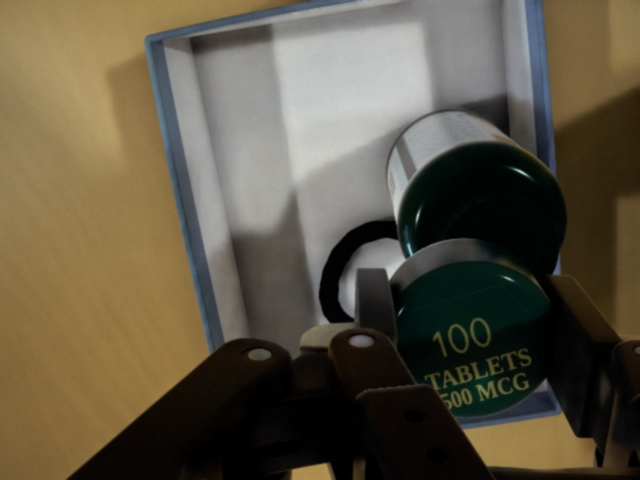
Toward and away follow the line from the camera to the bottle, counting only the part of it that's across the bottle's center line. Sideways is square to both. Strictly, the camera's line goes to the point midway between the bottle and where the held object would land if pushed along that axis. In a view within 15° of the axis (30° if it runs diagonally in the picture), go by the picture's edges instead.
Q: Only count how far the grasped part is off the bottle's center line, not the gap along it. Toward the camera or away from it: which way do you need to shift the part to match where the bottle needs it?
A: Toward
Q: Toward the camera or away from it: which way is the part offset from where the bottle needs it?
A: Away
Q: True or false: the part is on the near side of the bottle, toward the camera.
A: False
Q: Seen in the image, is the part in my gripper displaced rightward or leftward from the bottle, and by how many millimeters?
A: Leftward, 15 mm
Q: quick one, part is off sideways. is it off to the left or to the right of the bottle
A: to the left
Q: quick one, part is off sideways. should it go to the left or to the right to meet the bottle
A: to the right
